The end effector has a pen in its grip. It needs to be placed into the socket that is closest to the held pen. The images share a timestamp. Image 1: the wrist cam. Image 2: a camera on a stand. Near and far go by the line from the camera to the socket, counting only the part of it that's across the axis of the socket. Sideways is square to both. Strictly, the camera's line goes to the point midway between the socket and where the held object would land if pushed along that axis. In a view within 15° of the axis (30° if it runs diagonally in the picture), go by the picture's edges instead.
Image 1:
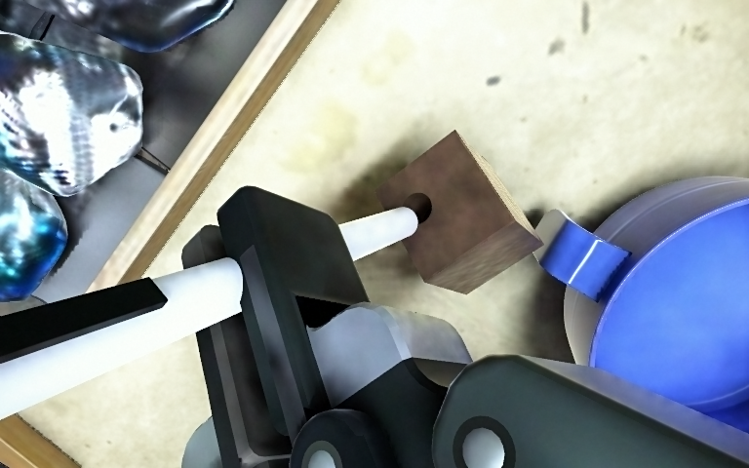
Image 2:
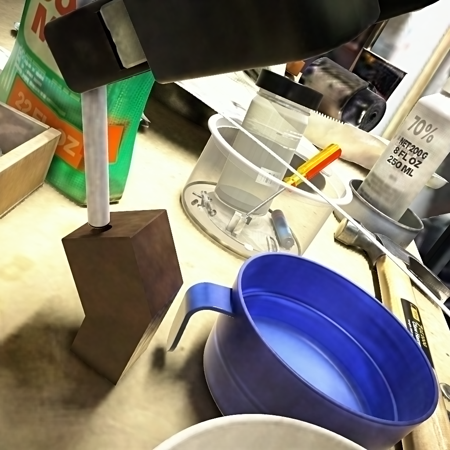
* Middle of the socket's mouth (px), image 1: (416, 208)
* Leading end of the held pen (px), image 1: (405, 221)
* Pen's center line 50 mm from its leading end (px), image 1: (316, 254)
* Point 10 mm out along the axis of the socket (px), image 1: (401, 199)
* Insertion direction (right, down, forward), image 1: [0.47, 0.19, 0.86]
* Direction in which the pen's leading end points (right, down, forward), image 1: [0.38, -0.14, 0.91]
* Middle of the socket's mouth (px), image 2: (100, 229)
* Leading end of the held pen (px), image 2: (98, 223)
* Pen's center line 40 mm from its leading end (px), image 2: (95, 123)
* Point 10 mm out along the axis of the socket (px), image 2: (93, 205)
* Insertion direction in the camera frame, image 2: [0.18, 0.92, 0.34]
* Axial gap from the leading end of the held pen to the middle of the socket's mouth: 3.8 mm
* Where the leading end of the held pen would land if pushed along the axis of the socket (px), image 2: (101, 232)
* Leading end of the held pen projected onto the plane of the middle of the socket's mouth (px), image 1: (410, 224)

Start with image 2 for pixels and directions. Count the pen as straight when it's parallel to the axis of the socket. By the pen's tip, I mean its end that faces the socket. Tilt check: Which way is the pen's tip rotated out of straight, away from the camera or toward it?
The tip is rotated 17° away from the camera.

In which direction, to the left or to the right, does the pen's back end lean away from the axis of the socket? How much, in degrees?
Right, 11°

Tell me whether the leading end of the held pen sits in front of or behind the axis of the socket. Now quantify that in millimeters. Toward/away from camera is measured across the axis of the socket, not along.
In front, 4.6 mm

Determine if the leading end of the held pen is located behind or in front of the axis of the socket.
In front

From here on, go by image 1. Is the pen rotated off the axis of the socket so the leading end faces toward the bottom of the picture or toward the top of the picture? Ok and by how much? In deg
Up, 14°

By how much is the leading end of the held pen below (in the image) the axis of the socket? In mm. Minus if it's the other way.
+4.6
